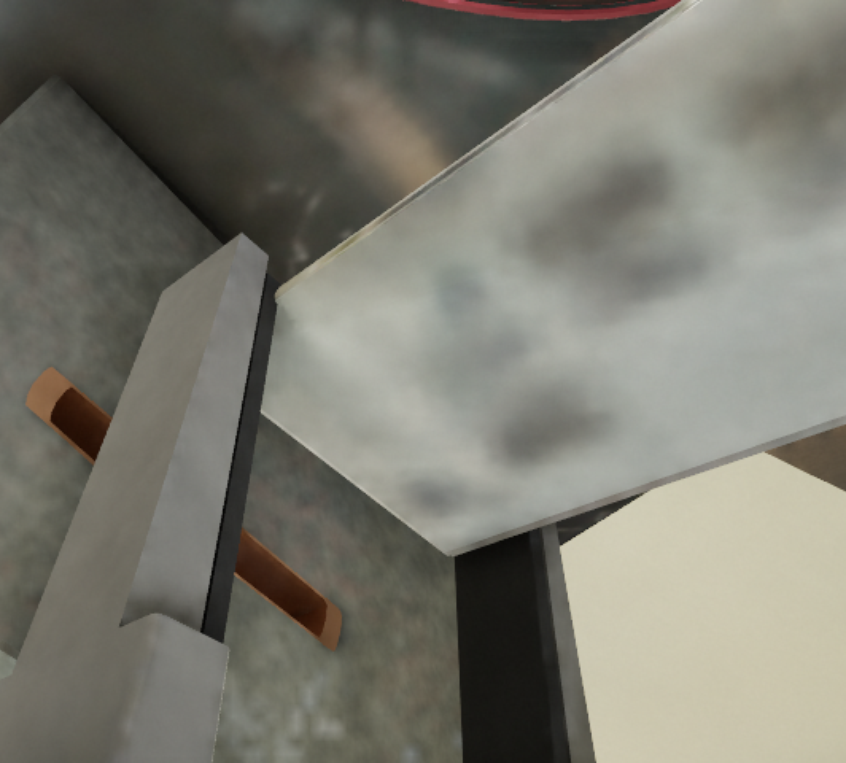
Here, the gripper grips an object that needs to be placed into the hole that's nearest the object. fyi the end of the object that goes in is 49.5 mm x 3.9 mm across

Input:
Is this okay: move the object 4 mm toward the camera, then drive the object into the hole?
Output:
No. Tilt the object's back end 6° away from the camera, pivoting on its leading end. Roll it 3° clockwise, as seen from its back end. Then make that move, and slide it straight in.
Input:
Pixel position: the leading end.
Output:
(333, 462)
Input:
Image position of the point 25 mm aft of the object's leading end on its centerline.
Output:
(488, 386)
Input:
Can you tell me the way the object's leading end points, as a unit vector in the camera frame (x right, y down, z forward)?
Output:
[-0.72, 0.40, 0.57]
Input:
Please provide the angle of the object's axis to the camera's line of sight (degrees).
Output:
52
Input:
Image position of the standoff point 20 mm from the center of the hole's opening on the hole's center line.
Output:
(312, 470)
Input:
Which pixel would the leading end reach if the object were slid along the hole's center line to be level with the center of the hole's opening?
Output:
(222, 516)
